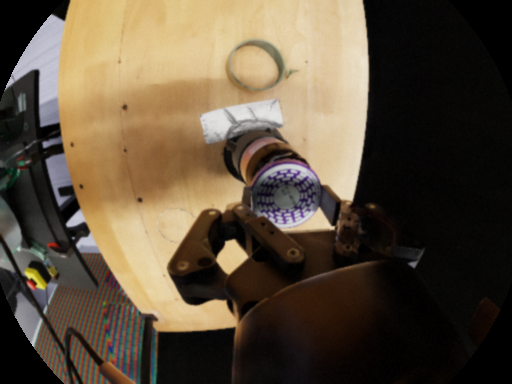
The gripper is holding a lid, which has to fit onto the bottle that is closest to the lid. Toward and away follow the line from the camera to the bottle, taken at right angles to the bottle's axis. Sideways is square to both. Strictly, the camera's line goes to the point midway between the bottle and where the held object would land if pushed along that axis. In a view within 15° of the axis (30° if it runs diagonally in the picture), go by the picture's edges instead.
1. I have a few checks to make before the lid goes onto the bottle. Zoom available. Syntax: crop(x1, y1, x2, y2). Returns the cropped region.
crop(180, 90, 330, 240)
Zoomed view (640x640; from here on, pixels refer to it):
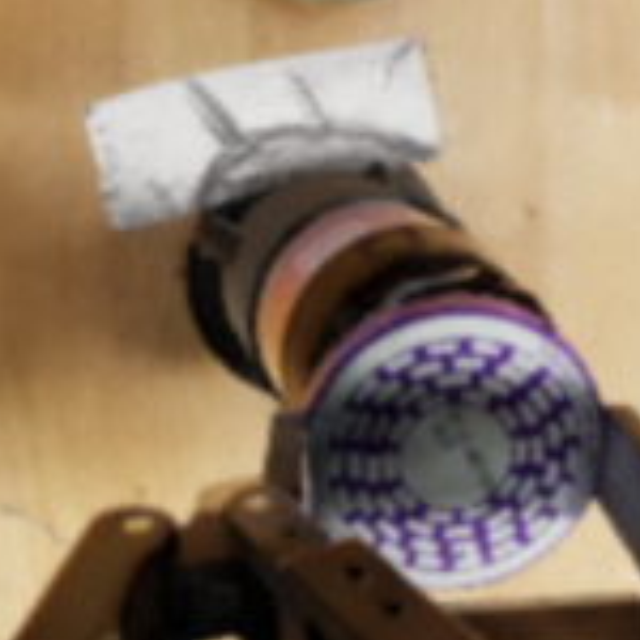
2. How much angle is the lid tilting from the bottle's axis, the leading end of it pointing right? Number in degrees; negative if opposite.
9
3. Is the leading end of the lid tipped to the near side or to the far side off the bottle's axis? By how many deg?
9° to the far side
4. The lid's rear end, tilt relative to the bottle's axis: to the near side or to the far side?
near side
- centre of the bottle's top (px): (459, 403)
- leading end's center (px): (450, 444)
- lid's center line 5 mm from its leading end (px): (454, 454)
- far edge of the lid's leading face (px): (535, 540)
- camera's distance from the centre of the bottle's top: 18.6 cm
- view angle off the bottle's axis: 32°
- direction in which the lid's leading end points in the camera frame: [-0.02, -0.41, 0.91]
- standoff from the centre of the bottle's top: 13.2 mm
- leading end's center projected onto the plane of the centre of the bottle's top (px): (429, 420)
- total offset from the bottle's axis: 8.2 mm
